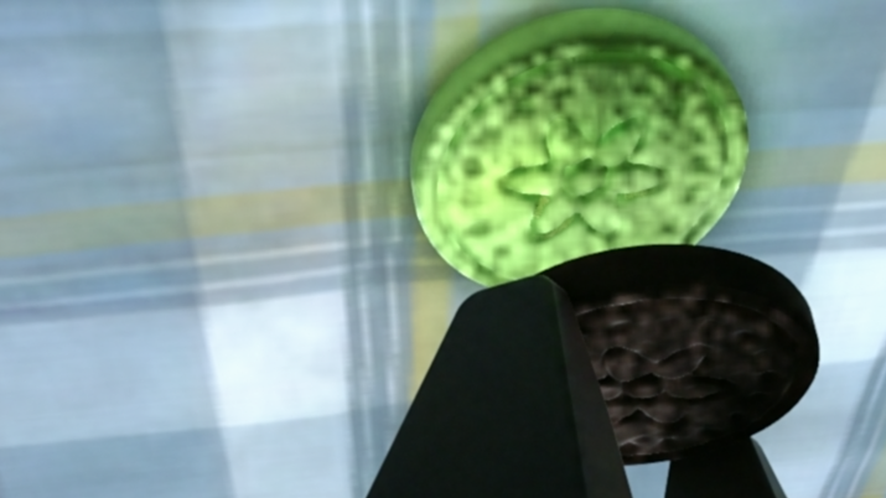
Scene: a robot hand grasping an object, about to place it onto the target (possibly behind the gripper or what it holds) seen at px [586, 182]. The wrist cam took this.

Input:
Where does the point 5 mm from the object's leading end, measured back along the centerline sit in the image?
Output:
x=646, y=381
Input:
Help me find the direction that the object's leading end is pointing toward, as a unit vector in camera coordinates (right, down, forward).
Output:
[-0.12, -0.86, 0.49]
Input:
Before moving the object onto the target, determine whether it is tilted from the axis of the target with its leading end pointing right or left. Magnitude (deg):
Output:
7° right
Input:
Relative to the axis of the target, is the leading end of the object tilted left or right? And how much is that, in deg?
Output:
7° right
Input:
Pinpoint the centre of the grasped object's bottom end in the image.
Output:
x=639, y=344
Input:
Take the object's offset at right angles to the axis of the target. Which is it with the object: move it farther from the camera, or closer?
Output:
Move it closer to the camera, 4 mm.
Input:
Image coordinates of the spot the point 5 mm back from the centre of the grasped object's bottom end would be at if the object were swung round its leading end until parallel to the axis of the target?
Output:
x=649, y=376
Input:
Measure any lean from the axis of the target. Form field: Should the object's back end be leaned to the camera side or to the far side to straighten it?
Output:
The back end should be leaned 11° to the camera side.
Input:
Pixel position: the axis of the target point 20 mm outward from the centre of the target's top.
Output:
x=621, y=289
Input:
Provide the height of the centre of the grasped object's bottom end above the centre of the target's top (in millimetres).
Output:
26
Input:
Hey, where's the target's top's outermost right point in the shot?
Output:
x=749, y=126
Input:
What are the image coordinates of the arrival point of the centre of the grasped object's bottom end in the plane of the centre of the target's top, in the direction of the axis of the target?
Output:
x=592, y=202
